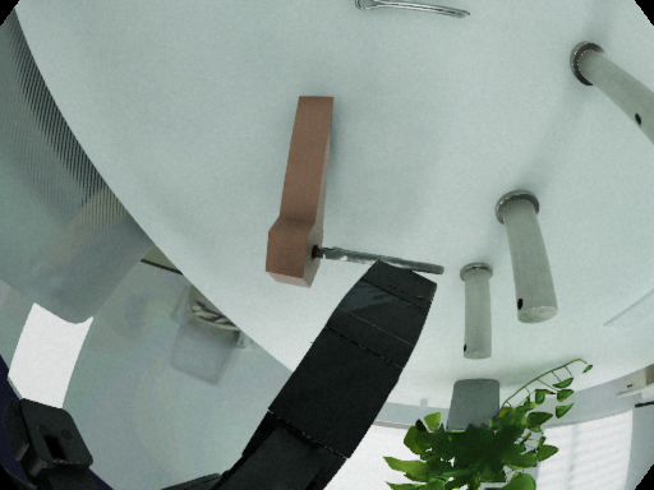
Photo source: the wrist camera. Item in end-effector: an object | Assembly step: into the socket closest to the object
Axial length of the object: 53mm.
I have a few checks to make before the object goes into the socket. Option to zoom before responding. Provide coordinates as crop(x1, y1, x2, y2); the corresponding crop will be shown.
crop(300, 210, 430, 340)
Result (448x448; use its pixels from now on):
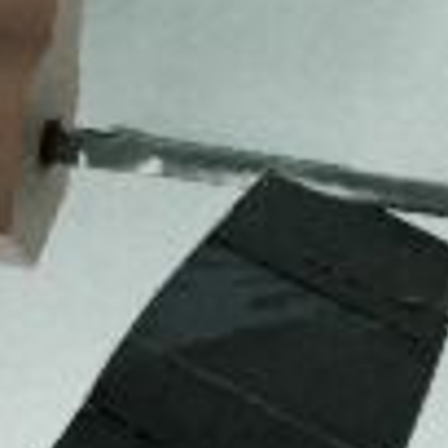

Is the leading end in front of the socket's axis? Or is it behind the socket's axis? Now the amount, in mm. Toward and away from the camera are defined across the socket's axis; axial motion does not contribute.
Hard to tell from this view: somewhere between 6 mm in front and 4 mm behind. A closer look or another angle would help.

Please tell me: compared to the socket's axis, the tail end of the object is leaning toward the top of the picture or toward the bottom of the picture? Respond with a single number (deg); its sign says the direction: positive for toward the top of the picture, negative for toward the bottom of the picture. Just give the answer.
0

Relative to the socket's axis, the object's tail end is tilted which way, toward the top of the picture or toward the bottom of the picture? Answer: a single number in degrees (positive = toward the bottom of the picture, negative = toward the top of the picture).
0

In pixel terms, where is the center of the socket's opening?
(49, 145)

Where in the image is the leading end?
(52, 142)

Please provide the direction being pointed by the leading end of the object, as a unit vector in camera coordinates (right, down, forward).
[-0.97, -0.14, 0.18]

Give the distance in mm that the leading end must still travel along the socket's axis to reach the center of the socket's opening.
1 mm

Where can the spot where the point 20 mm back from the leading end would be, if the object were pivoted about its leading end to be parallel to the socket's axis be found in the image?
(216, 169)

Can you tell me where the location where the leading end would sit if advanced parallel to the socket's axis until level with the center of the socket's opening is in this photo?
(43, 141)
